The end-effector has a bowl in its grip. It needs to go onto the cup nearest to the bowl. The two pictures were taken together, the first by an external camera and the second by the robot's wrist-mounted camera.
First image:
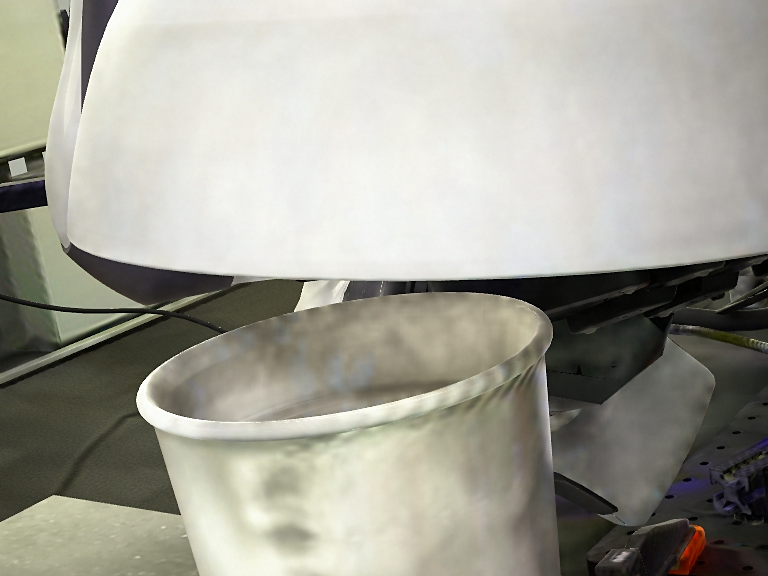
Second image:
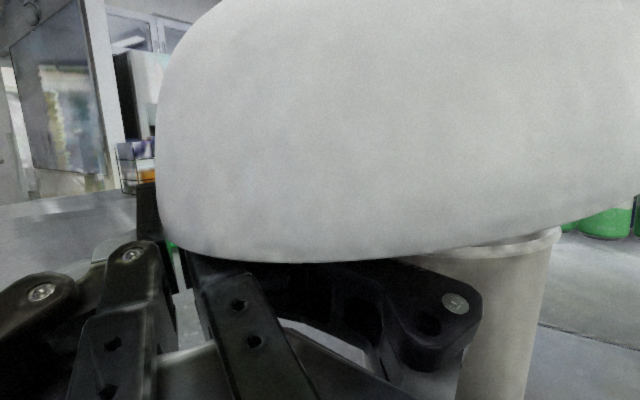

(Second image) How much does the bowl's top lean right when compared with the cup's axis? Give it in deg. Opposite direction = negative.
-6
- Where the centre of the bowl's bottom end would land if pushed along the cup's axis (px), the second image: (378, 224)
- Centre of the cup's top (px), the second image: (441, 216)
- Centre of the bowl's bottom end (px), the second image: (377, 170)
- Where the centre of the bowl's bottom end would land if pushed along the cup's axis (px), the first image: (481, 315)
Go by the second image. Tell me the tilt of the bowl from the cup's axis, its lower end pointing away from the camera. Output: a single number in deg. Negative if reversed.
5
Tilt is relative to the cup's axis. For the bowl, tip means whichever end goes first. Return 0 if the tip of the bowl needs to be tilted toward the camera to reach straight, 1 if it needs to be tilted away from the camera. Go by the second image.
0
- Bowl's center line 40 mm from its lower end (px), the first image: (459, 28)
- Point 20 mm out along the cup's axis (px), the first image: (326, 262)
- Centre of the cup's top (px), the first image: (342, 350)
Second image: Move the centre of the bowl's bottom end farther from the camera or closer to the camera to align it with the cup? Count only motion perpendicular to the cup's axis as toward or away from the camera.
Farther
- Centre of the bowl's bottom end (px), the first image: (465, 212)
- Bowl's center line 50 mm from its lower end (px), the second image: (360, 44)
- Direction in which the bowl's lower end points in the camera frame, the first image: [0.04, 0.98, 0.18]
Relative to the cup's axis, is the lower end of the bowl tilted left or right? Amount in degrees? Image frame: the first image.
Left, 8°
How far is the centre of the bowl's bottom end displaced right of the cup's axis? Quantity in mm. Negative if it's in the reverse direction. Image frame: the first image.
31.5
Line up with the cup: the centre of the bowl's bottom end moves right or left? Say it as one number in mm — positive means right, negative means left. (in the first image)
-31.5
